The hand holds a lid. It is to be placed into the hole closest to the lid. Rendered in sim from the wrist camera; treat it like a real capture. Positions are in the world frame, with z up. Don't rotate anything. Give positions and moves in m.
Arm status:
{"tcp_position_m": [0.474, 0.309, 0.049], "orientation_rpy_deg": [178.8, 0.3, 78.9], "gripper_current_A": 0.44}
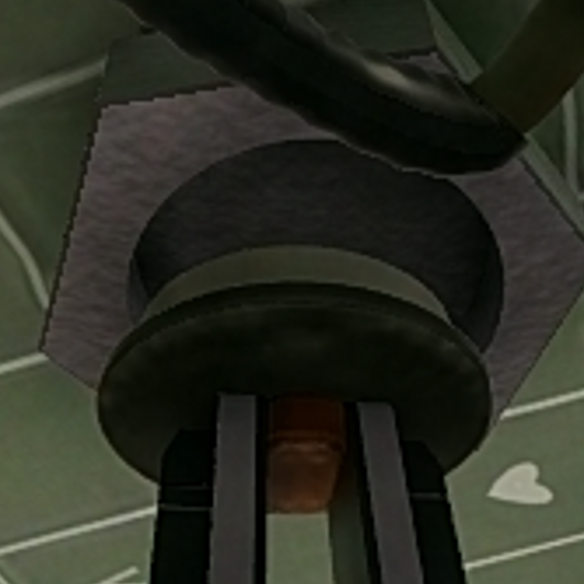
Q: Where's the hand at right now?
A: [0.474, 0.309, 0.049]
